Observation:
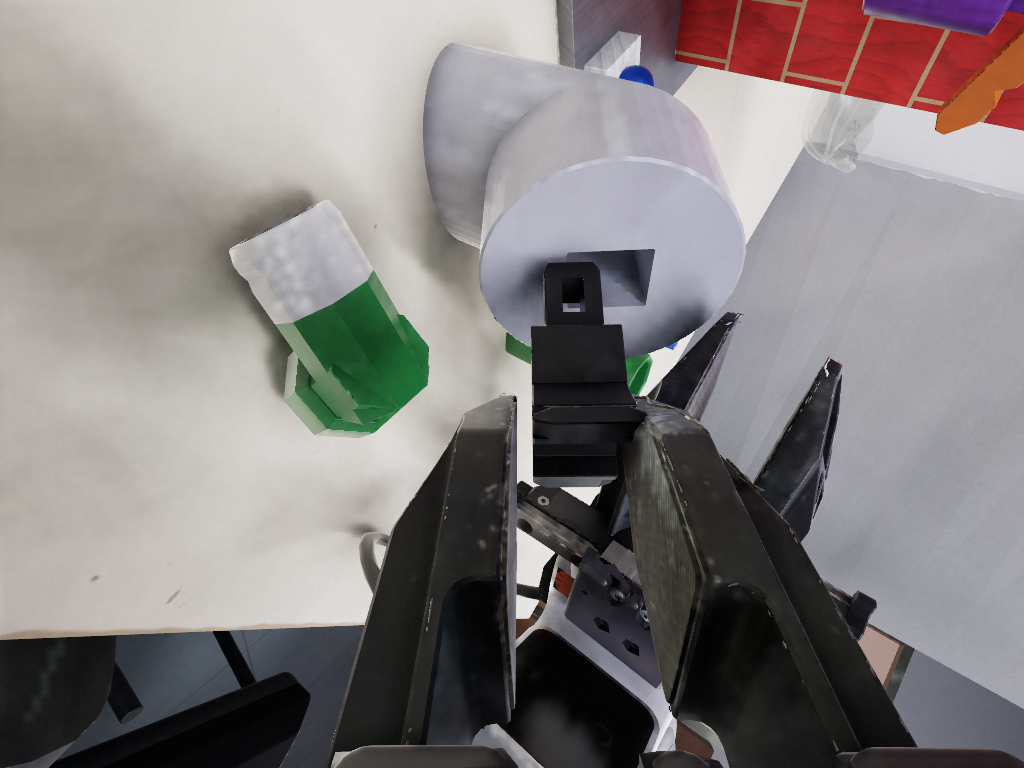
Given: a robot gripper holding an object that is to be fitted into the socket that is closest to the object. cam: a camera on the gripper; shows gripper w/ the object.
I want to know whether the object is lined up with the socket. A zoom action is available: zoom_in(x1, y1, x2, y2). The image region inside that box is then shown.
zoom_in(370, 170, 760, 560)
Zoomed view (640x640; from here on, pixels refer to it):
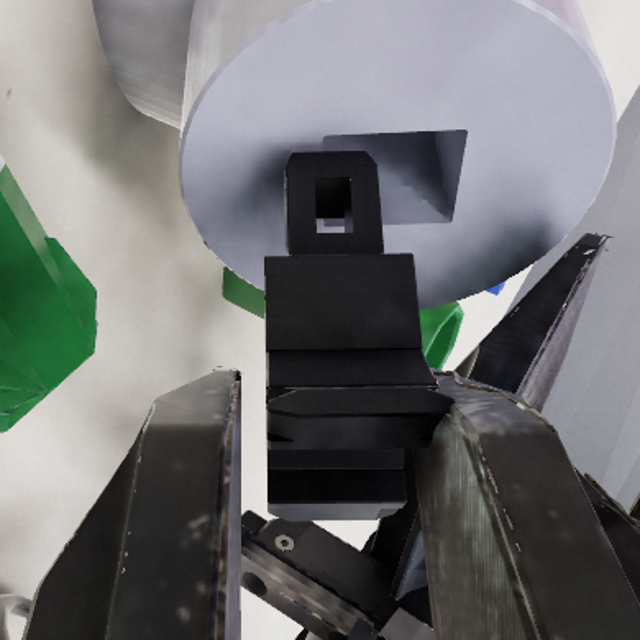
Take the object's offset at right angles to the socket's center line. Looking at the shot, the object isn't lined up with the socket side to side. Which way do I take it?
Right
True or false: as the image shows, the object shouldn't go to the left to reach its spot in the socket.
True
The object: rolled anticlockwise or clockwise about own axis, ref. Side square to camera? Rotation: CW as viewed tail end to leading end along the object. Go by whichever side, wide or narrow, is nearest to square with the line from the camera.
Clockwise
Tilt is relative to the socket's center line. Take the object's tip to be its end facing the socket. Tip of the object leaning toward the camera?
Yes
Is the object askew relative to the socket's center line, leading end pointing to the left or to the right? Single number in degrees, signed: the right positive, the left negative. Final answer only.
+1
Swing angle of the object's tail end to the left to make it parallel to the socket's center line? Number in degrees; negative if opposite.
-1
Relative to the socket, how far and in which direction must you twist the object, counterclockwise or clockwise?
Twist it 2° counterclockwise.
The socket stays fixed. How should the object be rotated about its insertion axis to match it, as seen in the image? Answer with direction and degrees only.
counterclockwise 2 degrees
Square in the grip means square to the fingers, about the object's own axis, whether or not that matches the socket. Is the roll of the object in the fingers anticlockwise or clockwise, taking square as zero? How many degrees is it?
Anticlockwise, 1°
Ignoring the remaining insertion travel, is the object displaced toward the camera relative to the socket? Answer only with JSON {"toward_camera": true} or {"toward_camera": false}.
{"toward_camera": true}
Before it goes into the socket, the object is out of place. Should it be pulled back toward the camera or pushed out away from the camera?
Pushed out
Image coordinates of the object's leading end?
(328, 168)
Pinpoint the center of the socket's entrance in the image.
(390, 181)
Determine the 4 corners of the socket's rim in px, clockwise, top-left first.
(323, 135), (468, 129), (452, 222), (322, 227)
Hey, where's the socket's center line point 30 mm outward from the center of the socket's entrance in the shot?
(411, 349)
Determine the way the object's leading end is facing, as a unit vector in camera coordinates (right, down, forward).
[0.00, -0.92, 0.40]
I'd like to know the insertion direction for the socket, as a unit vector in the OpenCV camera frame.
[0.02, -0.80, 0.60]
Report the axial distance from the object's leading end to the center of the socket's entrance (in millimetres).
1.7 mm
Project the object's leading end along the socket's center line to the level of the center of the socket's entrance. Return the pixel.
(327, 159)
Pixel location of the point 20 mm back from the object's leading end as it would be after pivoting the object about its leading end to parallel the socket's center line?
(334, 276)
